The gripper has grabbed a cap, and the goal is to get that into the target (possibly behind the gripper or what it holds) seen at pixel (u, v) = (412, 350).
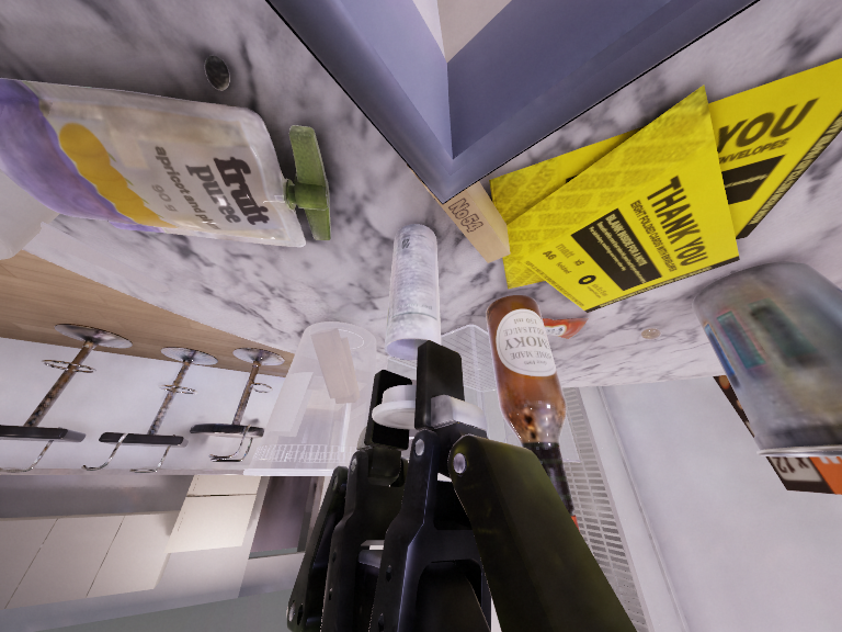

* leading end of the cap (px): (411, 396)
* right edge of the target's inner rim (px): (439, 350)
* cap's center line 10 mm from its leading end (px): (411, 418)
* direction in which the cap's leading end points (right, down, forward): [0.01, -0.80, 0.61]
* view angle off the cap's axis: 70°
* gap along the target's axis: 23.9 mm
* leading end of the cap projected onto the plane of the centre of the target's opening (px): (413, 349)
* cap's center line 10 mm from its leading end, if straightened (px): (411, 418)
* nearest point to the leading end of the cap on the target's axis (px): (411, 396)
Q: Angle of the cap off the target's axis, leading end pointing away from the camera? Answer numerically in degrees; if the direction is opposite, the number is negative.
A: 6
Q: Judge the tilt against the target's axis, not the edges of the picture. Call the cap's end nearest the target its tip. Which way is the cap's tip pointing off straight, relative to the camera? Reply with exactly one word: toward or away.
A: away
